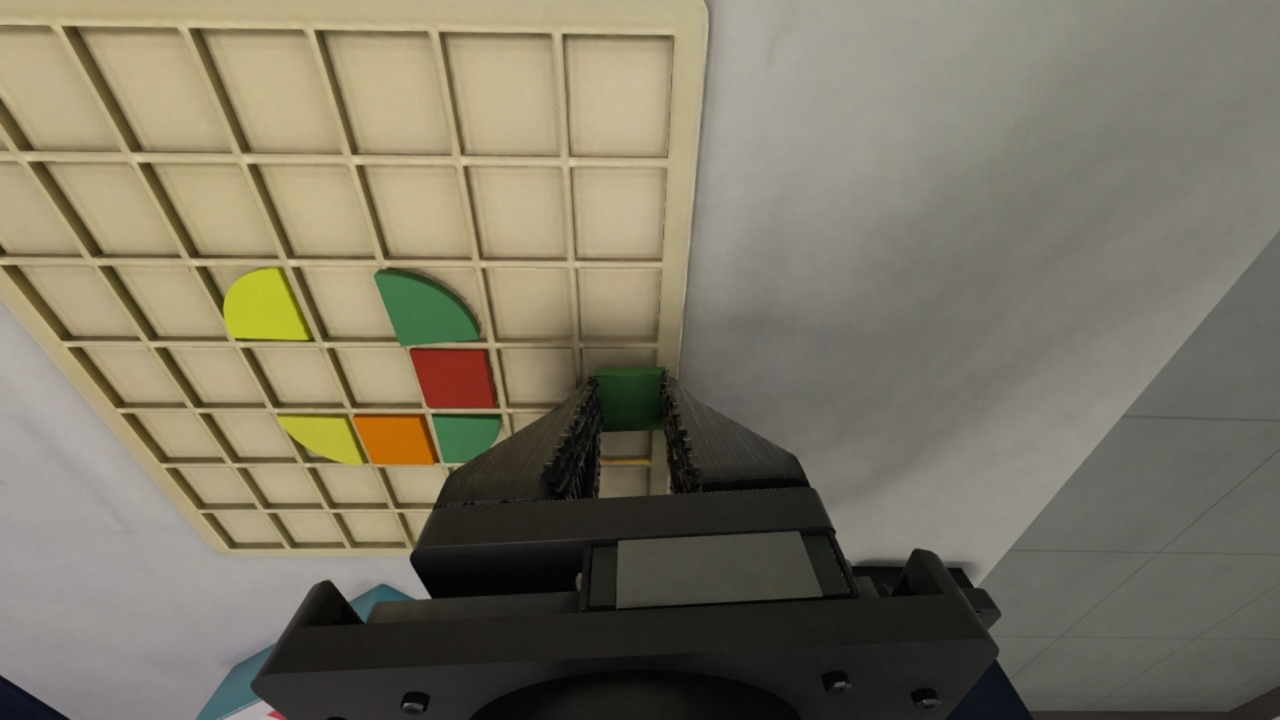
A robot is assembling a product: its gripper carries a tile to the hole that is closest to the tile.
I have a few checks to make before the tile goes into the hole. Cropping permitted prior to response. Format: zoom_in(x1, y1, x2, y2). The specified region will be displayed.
zoom_in(520, 270, 720, 470)
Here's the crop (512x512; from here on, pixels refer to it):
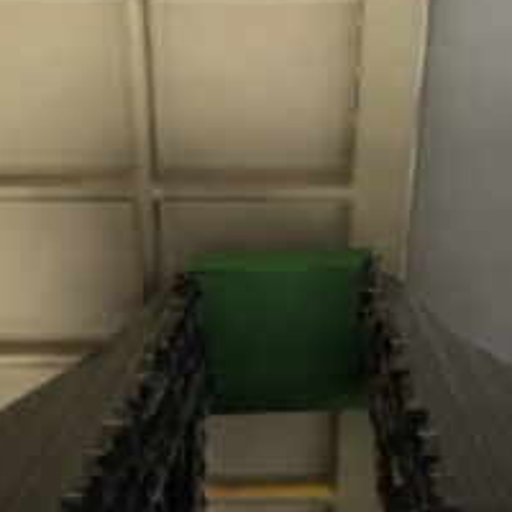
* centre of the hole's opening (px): x=253, y=282
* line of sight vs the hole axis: 36°
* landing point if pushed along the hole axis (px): x=285, y=310
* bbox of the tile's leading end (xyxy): [188, 246, 374, 395]
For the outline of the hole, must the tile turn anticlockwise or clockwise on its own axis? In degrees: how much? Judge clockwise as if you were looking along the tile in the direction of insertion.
clockwise, 2°
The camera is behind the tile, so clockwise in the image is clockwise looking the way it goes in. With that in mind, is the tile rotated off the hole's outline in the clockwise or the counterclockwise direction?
It's rotated off in the counterclockwise direction.
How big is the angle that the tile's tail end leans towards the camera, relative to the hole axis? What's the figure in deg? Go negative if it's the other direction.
1
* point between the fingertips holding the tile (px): x=284, y=309
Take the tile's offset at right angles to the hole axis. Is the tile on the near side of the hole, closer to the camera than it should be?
No
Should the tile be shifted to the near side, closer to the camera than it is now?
Yes
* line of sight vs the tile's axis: 37°
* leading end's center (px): x=284, y=324
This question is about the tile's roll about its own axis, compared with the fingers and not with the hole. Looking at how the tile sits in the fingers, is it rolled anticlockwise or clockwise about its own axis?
clockwise
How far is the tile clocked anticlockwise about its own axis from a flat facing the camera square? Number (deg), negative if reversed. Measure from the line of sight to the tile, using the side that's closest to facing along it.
1
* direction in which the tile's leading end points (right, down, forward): [-0.02, -0.53, 0.85]
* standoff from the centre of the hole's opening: 3 mm
